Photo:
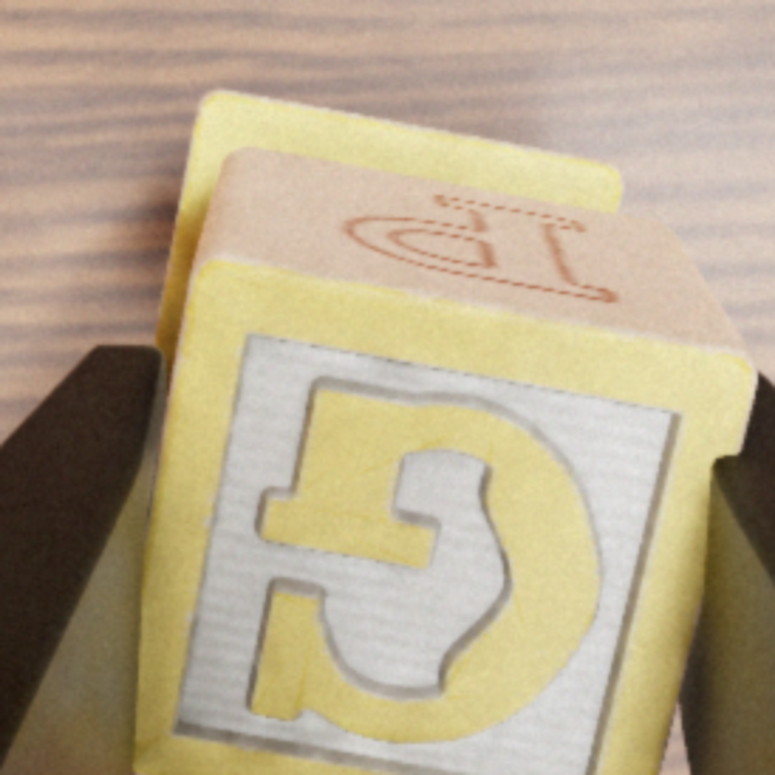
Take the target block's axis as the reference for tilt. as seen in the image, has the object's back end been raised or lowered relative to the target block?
it's been lowered.
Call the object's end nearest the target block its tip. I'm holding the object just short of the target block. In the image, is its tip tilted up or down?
Up
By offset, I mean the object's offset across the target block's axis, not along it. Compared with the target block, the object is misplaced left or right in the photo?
Right
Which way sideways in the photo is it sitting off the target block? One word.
right
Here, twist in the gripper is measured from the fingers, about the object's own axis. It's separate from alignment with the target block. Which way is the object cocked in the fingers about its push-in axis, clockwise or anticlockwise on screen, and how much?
clockwise, 9°
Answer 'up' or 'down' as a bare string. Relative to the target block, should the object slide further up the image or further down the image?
up
